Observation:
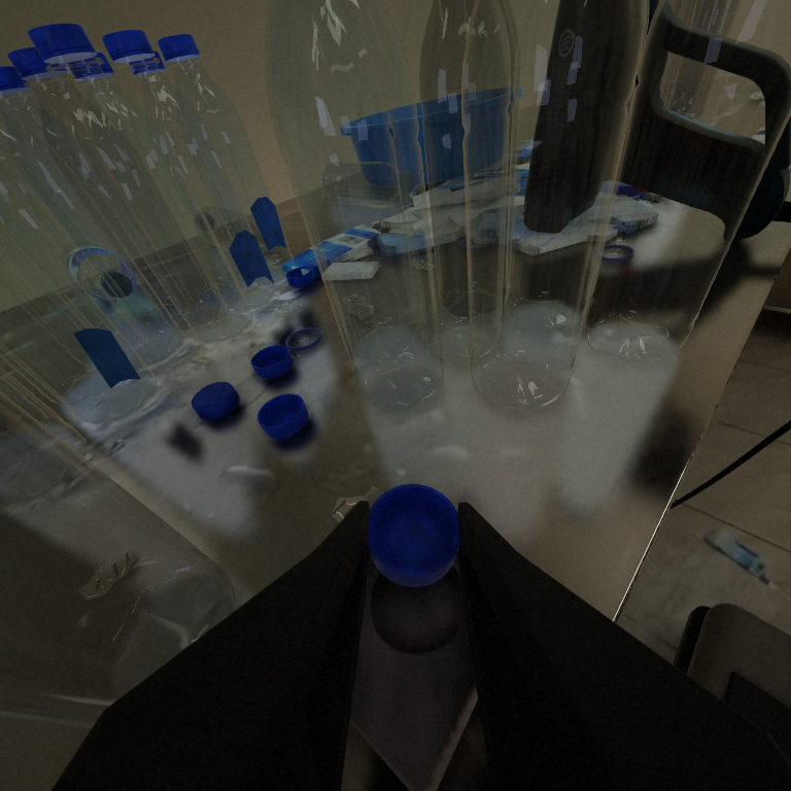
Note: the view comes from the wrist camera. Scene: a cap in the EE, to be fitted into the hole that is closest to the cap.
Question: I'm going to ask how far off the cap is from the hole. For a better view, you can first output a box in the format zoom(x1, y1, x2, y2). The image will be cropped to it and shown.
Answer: zoom(200, 380, 530, 710)
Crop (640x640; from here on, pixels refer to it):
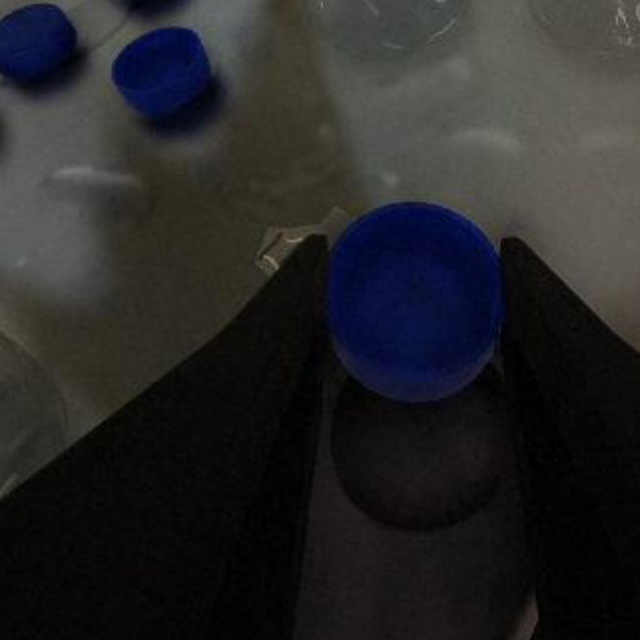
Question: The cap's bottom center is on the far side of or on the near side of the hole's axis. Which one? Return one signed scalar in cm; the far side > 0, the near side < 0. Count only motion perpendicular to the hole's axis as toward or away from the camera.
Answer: 1.23
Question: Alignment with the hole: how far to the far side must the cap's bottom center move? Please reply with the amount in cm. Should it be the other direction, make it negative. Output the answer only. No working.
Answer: -1.23
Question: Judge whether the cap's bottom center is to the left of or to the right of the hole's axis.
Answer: right
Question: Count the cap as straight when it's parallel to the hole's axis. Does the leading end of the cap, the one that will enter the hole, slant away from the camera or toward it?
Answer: away
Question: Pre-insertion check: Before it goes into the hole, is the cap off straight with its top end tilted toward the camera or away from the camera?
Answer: Its top end is tilted 3.1° toward the camera.
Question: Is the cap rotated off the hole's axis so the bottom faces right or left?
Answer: left
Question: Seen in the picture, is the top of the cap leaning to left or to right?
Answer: right
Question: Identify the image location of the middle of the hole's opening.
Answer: (417, 412)
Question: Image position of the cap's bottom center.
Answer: (412, 312)
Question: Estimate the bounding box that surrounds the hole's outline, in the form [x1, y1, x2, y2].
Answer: [321, 316, 516, 532]
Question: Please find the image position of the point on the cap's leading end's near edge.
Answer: (443, 401)
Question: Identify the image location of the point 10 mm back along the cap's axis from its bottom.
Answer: (413, 285)
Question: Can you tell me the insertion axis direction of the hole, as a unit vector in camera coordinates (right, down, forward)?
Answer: [0.17, 0.73, 0.67]
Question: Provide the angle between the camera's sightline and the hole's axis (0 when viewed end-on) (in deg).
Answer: 19.1 degrees
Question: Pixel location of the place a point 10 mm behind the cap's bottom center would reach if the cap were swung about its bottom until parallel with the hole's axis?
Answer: (404, 284)
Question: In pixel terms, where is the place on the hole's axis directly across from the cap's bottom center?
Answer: (410, 395)
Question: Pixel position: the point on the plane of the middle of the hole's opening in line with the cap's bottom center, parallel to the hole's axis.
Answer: (418, 331)
